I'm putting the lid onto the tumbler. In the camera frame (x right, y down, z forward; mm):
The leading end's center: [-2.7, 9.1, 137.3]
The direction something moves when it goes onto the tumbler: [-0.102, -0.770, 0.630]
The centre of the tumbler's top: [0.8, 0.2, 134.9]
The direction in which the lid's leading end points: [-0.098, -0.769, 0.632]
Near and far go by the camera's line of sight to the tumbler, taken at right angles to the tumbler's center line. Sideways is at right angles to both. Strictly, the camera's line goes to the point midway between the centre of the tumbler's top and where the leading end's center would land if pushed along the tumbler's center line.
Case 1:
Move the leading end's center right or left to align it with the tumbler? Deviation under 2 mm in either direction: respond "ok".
Right
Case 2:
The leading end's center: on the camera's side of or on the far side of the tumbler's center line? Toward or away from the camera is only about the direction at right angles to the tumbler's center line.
Far side
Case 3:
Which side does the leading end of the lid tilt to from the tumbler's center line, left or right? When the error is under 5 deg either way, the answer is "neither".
neither
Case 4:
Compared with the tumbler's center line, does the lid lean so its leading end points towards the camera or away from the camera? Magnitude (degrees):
0 deg
